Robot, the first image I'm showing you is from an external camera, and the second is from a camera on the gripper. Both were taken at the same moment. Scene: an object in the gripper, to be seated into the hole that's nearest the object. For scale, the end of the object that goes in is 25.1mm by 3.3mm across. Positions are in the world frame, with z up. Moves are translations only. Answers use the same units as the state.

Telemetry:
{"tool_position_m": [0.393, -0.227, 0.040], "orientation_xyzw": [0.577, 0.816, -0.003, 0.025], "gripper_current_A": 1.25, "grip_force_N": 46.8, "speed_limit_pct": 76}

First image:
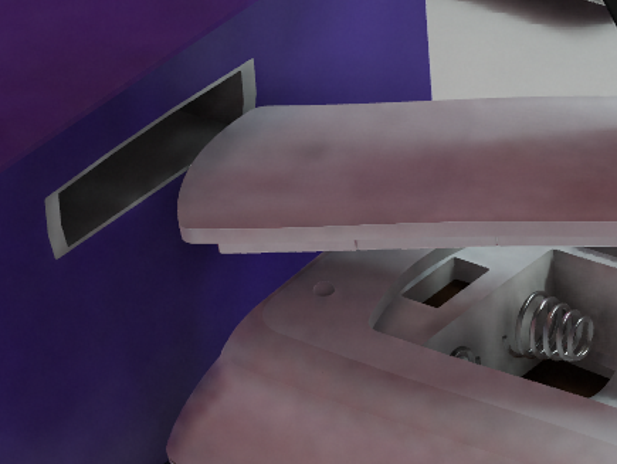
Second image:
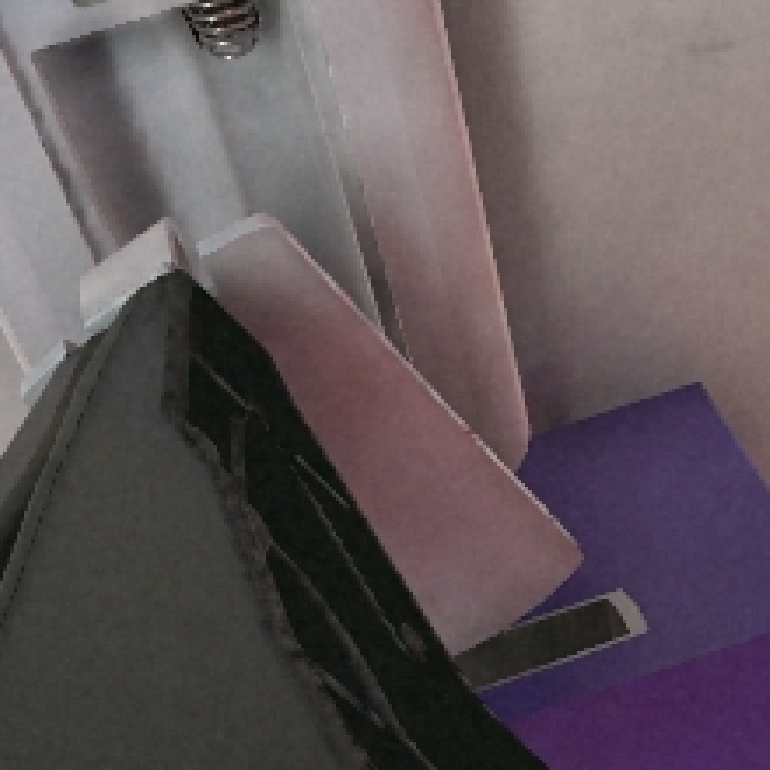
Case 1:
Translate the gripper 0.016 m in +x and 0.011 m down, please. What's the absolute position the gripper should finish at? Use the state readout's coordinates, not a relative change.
[0.409, -0.227, 0.029]
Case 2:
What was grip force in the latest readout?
46.8 N
